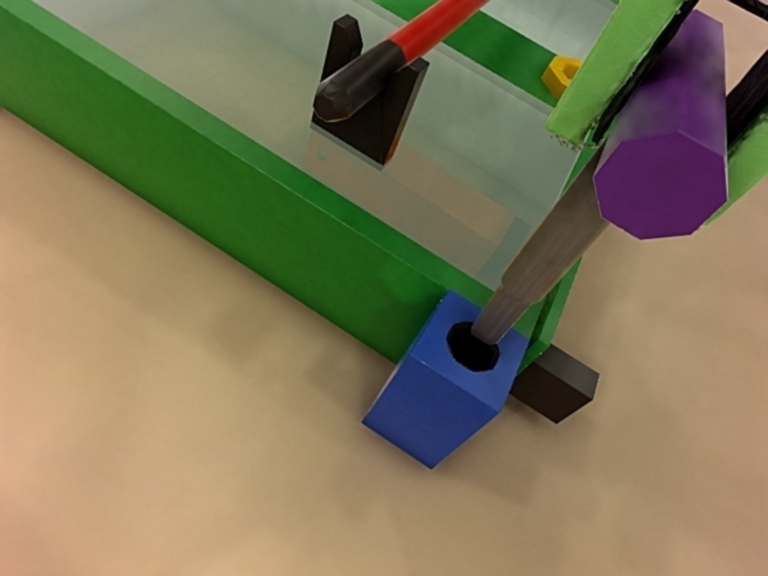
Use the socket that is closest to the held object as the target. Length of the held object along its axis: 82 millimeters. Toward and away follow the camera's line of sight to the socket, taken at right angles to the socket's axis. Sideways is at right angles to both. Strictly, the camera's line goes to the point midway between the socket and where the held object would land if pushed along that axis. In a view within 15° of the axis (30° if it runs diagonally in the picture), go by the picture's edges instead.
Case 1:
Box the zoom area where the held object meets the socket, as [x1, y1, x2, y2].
[390, 240, 550, 400]
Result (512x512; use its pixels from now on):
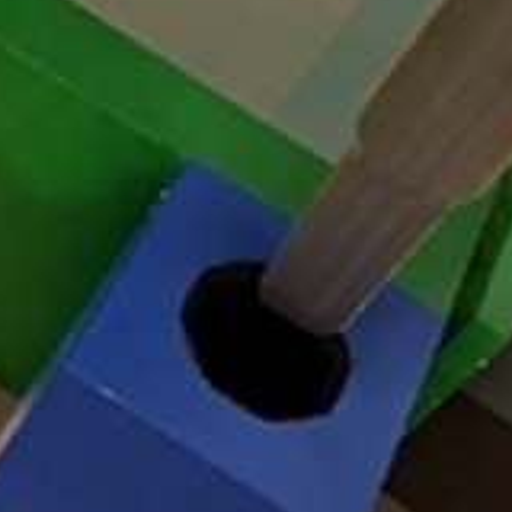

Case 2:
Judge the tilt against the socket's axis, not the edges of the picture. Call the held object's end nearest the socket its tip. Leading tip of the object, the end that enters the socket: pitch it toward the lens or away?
Away

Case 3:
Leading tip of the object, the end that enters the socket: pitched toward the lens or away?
Toward the lens

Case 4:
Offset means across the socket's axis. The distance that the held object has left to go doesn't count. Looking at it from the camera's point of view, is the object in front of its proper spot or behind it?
behind

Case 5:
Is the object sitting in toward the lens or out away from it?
out
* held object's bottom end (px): (298, 297)
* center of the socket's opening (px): (266, 339)
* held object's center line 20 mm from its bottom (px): (412, 158)
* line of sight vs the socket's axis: 40°
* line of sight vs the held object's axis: 45°
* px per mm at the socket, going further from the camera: 8.8
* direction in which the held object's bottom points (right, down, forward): [-0.31, 0.61, 0.73]
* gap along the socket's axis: 0.0018 m
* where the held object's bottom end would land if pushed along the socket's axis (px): (289, 307)
